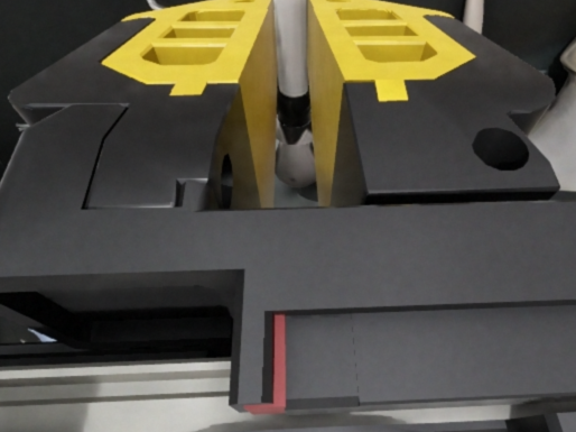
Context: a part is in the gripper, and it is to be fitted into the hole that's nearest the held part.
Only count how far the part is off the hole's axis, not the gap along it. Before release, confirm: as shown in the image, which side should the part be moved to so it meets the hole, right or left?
Right

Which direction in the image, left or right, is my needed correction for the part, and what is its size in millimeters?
Right, 9.2 mm

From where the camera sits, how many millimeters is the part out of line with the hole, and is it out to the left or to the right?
9.2 mm, to the left

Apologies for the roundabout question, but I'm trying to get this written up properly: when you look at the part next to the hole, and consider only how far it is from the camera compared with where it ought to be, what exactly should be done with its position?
Move it closer to the camera

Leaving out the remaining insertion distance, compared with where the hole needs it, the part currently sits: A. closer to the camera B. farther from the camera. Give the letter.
B

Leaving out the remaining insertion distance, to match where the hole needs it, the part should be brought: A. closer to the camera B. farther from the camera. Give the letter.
A
